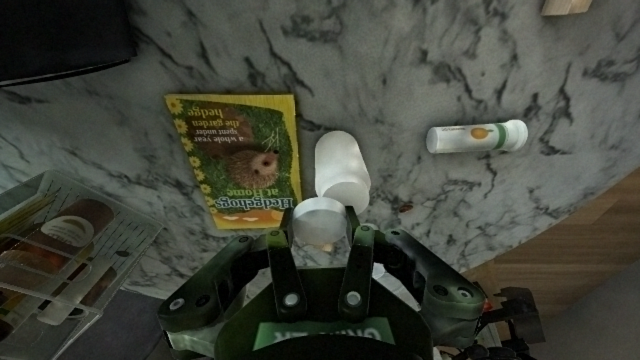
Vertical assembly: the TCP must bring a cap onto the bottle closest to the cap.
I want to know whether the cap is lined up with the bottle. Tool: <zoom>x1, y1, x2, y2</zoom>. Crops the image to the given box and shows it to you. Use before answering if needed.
<zoom>230, 130, 400, 300</zoom>
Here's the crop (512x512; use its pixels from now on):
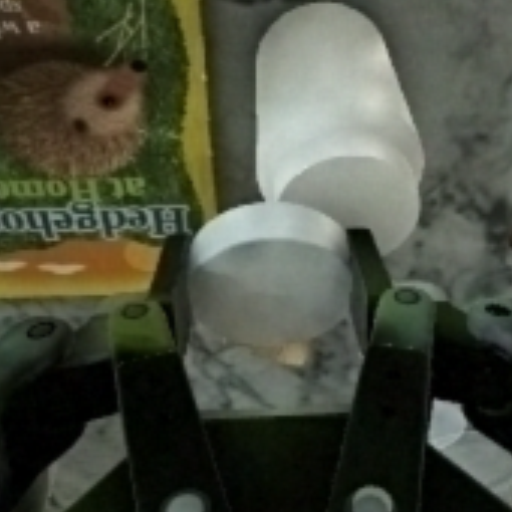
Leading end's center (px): (270, 260)
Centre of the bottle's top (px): (347, 213)
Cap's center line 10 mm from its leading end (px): (271, 288)
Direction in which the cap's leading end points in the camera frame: [-0.03, -0.63, 0.77]
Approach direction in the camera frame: [-0.02, -0.58, 0.82]
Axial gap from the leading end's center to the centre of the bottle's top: 5.0 mm
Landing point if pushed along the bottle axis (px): (270, 248)
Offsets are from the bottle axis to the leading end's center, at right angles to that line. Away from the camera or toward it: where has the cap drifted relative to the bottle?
Away from it
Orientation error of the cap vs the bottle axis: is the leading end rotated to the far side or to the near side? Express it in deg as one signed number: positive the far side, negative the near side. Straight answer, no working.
-4
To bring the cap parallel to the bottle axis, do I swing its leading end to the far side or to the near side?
Far side
